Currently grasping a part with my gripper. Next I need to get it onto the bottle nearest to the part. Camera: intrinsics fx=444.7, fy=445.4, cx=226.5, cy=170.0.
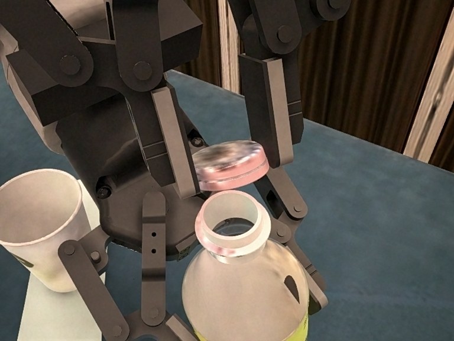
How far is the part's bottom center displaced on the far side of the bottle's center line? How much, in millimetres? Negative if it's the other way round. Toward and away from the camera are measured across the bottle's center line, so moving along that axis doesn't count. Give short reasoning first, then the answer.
Bottom at (230, 174), bottle at (230, 213)
Gap along the axis ≈ 23.6 mm
Pushed straight on, it lands at (232, 214)
Its miss has a component of 0.8 px to the near side
Scale that way ≈ 2.02 px/mm
Offset = 0.8 / 2.02 = 0.4 mm
Answer: -0.4
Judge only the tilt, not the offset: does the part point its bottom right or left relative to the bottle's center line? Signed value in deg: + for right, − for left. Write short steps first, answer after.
Bottom at (230, 174)
10 mm back along its center line: (224, 147)
If it were straight, that would be at (228, 154)
The difference has a component of 4.2 px left
At about 2.89 px/mm, that's 4.2 / 2.89 = 1.5 mm
Its tail end leans asin(1.5 / 10) = 9° that way, so its bottom points right
Answer: 9
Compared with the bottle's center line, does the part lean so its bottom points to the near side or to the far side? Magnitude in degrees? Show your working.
If it were straight, the part would be seen about 42° from end-on
It's seen about 69° from end-on
Its tail end leans 69 - 42 = 27° to the far side, so its bottom points to the near side
Answer: 27 degrees to the near side
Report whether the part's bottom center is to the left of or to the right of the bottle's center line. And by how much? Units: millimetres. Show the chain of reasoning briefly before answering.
Bottom at (230, 174), bottle at (230, 213)
Gap along the axis ≈ 23.6 mm
Pushed straight on, it lands at (232, 214)
Its miss has a component of 2.0 px right
Scale that way ≈ 2.52 px/mm
Offset = 2.0 / 2.52 = 0.8 mm
Answer: 0.8 mm right
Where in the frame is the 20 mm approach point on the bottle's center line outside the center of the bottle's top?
(228, 180)
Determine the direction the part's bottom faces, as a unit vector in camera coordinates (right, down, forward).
[0.21, 0.92, 0.34]
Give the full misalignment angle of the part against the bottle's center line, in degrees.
28
